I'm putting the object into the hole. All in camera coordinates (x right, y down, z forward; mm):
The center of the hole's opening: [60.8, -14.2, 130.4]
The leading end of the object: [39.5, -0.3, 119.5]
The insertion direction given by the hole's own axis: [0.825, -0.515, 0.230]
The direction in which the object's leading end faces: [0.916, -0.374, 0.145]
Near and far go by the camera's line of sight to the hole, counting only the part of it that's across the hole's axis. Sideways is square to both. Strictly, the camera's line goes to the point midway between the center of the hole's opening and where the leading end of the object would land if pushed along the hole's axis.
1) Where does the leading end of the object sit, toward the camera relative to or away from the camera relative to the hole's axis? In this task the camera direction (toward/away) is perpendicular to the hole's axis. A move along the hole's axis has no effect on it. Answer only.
Toward

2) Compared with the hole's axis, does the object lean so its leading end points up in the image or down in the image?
Down

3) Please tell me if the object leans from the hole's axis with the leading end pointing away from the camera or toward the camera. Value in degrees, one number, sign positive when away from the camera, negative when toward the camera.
-3
